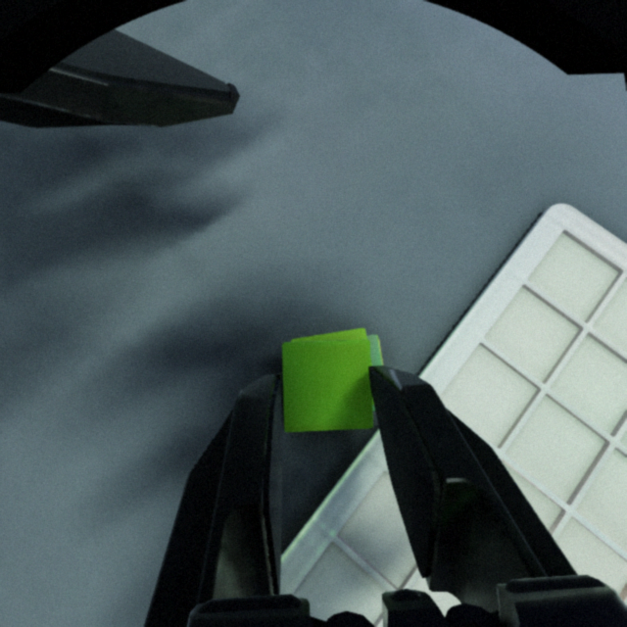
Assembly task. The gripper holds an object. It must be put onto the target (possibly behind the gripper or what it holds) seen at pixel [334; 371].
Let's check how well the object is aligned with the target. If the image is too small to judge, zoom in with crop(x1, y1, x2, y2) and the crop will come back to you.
crop(230, 270, 440, 480)
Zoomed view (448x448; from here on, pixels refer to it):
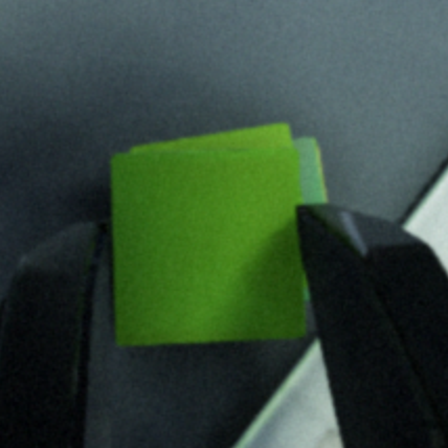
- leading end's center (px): [206, 242]
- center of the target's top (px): [222, 215]
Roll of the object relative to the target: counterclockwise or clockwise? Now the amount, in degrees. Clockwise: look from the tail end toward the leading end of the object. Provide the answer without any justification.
clockwise, 7°
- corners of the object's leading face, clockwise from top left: [111, 153], [294, 147], [301, 331], [116, 339]
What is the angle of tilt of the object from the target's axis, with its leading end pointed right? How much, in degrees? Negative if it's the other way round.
-3
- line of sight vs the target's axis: 4°
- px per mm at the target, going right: 6.2
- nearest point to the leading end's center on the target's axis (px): [227, 212]
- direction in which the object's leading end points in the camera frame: [-0.04, 0.03, 1.00]
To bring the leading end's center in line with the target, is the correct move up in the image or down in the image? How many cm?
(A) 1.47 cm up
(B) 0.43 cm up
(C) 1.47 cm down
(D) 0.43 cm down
B
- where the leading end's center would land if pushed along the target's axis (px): [203, 242]
